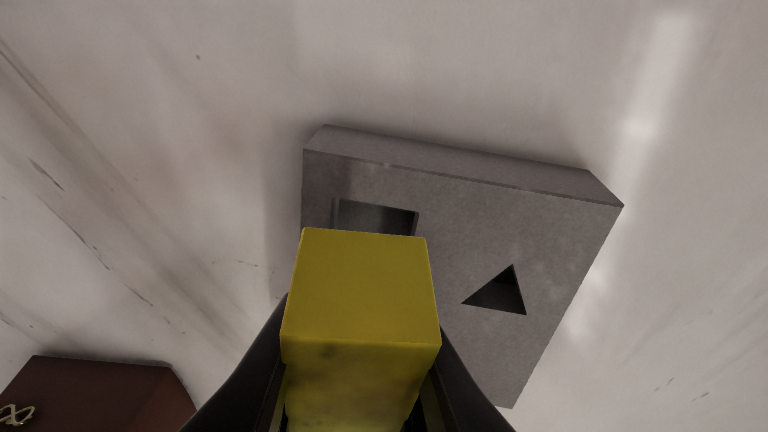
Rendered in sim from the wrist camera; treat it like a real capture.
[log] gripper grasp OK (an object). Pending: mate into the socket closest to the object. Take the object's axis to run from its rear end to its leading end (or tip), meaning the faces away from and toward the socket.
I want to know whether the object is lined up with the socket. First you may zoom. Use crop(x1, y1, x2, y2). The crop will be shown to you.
crop(130, 22, 540, 432)
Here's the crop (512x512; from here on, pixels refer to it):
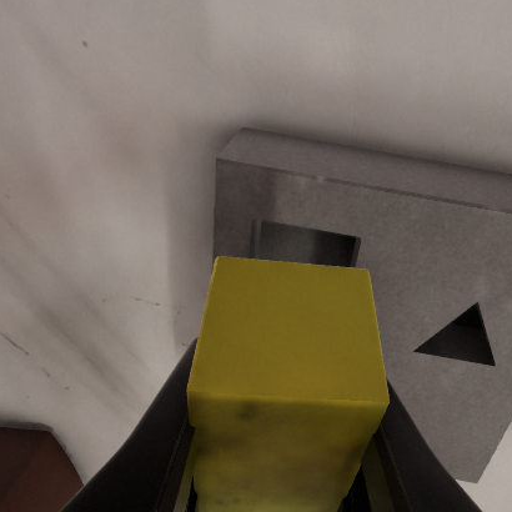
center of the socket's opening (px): [294, 311]
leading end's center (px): [280, 351]
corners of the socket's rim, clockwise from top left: [252, 218], [362, 237], [327, 386], [238, 370]
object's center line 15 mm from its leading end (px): [278, 411]
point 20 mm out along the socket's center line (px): [283, 357]
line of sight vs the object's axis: 54 deg
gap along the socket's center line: 31.4 mm
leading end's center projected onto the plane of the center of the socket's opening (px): [298, 275]
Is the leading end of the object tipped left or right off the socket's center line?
left
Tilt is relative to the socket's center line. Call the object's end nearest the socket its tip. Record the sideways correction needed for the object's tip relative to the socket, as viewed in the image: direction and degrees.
Right, 8°
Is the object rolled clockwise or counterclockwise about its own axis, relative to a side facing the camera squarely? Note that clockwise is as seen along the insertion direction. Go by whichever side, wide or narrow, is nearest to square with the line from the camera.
clockwise
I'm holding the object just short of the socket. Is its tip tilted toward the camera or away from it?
Toward the camera.
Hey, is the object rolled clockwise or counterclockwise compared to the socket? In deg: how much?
0 deg
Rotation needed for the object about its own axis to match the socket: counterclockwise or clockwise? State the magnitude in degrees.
0 deg
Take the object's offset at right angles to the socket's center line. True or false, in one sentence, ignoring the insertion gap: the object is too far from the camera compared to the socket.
False, it is not too far from the camera.
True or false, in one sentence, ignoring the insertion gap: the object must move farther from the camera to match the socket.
True, it must move farther from the camera.
